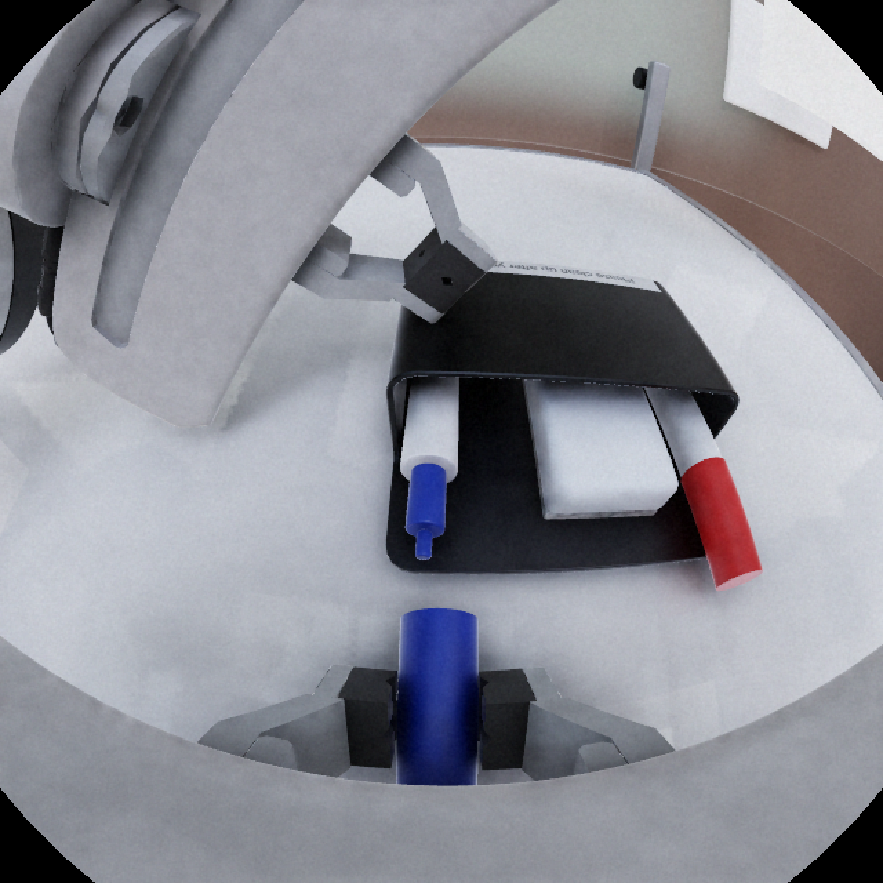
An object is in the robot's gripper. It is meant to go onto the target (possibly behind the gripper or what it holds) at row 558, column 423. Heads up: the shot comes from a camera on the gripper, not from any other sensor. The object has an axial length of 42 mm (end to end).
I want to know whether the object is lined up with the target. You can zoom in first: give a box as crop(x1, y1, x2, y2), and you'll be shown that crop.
crop(310, 490, 600, 780)
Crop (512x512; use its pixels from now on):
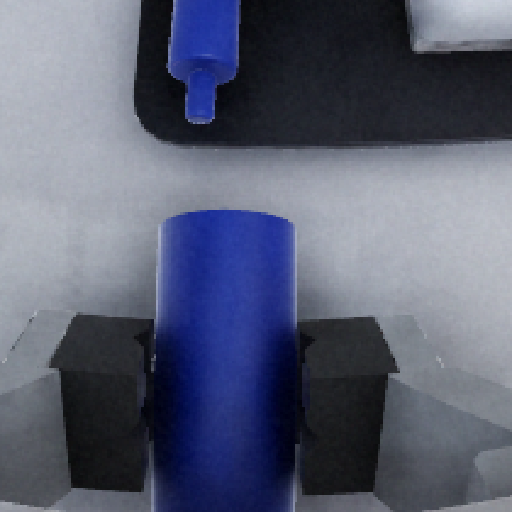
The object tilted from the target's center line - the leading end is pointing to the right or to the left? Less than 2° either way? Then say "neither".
neither
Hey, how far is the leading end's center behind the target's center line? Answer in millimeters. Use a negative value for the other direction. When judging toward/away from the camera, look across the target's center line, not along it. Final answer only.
-2.1
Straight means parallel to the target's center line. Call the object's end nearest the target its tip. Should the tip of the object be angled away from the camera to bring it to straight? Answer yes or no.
no
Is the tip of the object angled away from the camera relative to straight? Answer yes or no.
yes
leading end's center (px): (227, 232)
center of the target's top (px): (199, 120)
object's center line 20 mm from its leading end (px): (225, 372)
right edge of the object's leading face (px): (296, 233)
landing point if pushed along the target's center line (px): (230, 116)
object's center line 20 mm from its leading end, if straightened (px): (224, 373)
